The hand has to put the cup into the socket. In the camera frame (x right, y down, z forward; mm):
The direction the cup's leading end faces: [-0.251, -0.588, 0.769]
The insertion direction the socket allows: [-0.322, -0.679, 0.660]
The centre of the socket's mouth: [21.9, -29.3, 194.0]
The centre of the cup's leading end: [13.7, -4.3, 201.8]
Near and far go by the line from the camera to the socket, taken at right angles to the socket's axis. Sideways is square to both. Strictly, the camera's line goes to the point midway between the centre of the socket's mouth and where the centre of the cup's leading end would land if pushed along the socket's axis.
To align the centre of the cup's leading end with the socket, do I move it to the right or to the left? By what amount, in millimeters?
right, 20.8 mm
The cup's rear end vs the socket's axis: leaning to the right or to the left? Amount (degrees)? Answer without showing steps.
0°
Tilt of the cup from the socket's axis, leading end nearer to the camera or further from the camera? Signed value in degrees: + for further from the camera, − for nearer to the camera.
9
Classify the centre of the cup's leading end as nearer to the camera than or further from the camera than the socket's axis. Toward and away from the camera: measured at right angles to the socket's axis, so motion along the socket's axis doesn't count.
further
